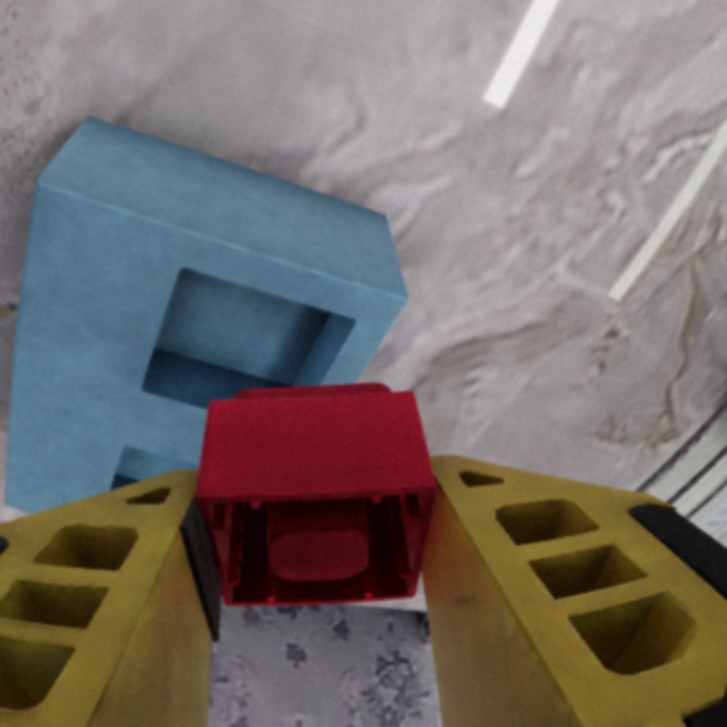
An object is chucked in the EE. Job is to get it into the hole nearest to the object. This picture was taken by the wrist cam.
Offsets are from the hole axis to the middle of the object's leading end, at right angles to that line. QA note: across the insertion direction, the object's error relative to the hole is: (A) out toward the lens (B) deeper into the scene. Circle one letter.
A
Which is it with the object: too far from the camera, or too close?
Too close to the camera, 1.5 mm.
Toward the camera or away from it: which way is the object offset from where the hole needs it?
Toward
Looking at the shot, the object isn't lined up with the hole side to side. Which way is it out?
Right
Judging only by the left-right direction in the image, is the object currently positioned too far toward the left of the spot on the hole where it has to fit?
No
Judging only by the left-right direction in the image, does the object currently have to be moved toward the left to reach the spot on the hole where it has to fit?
Yes
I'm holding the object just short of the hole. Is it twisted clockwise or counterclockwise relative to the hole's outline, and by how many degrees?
Counterclockwise, 24.2 degrees.
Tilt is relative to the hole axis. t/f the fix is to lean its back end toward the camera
false
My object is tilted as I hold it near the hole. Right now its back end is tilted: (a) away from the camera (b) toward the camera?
b
